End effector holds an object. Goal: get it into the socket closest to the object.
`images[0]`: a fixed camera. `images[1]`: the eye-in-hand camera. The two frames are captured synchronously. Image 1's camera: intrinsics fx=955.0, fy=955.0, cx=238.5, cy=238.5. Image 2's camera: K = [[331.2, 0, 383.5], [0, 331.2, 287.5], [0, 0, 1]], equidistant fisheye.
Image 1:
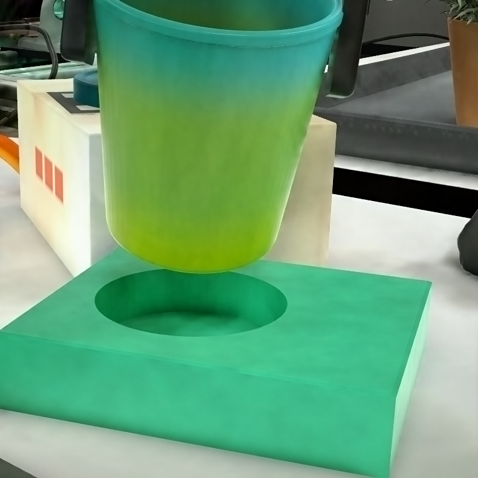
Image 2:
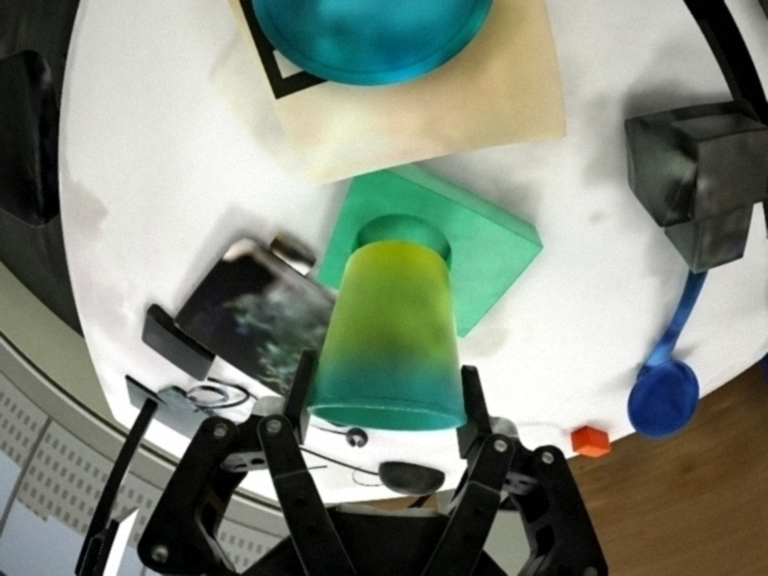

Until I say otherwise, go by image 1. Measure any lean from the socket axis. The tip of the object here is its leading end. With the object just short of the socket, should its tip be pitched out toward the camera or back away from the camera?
Out toward the camera
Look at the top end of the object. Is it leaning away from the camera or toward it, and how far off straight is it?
Toward the camera, 16 degrees
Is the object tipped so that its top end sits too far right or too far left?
right
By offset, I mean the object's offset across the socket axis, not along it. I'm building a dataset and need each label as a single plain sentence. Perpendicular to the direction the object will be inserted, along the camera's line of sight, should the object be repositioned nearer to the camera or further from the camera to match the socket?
It should be repositioned nearer to the camera.
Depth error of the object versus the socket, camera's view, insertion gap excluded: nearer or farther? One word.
farther
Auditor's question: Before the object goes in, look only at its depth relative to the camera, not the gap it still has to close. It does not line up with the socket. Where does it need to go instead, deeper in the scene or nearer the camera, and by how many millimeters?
Nearer the camera, 7.4 mm
